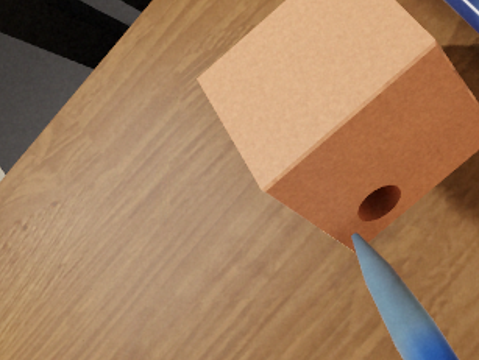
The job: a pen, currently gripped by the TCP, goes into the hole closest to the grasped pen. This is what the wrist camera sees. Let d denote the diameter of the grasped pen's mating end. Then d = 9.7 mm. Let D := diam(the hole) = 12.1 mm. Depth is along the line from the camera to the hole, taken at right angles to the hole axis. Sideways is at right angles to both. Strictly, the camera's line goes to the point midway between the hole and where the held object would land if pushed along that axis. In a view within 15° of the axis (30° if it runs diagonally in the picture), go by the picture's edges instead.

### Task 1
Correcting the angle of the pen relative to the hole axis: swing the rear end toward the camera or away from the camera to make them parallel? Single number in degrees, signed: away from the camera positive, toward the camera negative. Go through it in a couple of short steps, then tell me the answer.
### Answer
Leading end at [355, 235]
30 mm back along its center line: [415, 335]
If it were straight, that would be at [423, 338]
The difference has a component of 6.5 px toward the camera
At about 1.8 px/mm, that's 6.5 / 1.8 = 3.6 mm
Its rear end leans asin(3.6 / 30) = 7° that way, so its leading end points away from the camera
Answer: 7
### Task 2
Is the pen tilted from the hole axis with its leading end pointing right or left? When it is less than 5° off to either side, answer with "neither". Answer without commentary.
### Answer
neither
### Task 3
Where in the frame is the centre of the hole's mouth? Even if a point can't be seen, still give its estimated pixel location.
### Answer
[379, 203]
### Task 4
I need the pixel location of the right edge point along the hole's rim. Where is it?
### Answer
[400, 188]
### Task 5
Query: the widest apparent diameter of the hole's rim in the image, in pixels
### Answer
50 px
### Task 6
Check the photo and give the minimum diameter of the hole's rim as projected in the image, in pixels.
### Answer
26 px
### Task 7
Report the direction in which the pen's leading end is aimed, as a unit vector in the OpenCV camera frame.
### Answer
[-0.39, -0.55, 0.74]
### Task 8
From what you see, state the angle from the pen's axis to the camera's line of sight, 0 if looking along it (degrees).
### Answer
53°
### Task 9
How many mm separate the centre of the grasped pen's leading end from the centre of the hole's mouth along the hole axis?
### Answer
2.7 mm
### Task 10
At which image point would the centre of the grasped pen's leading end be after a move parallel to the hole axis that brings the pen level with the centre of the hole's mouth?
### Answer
[349, 227]
